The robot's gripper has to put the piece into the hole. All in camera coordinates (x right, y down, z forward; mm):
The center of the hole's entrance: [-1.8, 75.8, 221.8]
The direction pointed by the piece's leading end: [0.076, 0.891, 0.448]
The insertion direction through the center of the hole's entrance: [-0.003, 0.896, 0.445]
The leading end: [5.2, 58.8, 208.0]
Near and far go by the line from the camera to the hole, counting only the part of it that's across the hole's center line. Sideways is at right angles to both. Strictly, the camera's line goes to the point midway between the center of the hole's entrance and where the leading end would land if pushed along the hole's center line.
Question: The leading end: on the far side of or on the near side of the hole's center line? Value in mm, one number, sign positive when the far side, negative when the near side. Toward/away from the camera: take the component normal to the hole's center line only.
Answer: -4.7
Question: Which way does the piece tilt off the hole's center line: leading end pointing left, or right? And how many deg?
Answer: 5° right
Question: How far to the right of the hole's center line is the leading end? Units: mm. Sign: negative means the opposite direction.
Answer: 7.0
